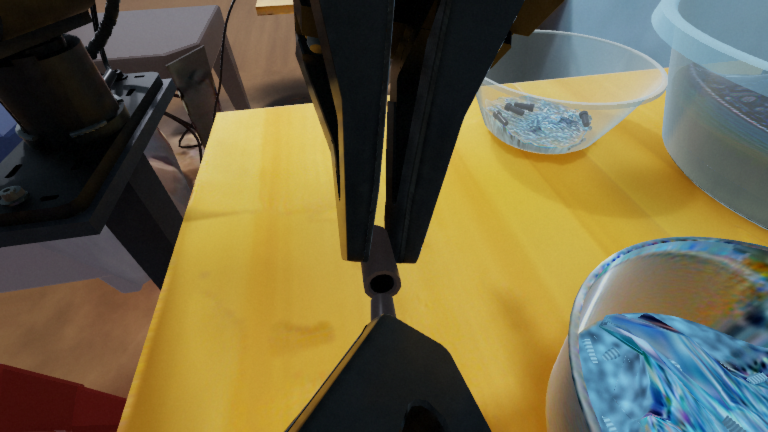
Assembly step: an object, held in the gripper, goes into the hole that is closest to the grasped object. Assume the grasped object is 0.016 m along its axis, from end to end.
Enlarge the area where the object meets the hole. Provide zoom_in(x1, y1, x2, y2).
zoom_in(330, 230, 430, 330)
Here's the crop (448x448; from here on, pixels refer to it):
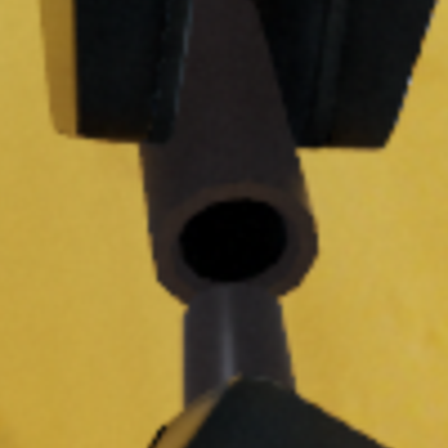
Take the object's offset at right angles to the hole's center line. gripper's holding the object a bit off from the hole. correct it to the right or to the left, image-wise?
to the right
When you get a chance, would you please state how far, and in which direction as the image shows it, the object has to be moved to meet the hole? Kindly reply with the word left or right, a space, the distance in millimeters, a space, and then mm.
right 0.7 mm
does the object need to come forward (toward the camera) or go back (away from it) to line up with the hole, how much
back, 2.9 mm
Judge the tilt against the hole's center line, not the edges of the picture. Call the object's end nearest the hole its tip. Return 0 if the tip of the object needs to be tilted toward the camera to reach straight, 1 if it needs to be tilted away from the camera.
1
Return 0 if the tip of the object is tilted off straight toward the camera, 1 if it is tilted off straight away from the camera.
0
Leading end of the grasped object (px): (232,316)
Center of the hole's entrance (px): (236,248)
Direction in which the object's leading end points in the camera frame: [-0.08, -0.61, 0.79]
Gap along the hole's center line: 7.7 mm
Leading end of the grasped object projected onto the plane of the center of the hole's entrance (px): (216,206)
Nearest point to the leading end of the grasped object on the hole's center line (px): (254,360)
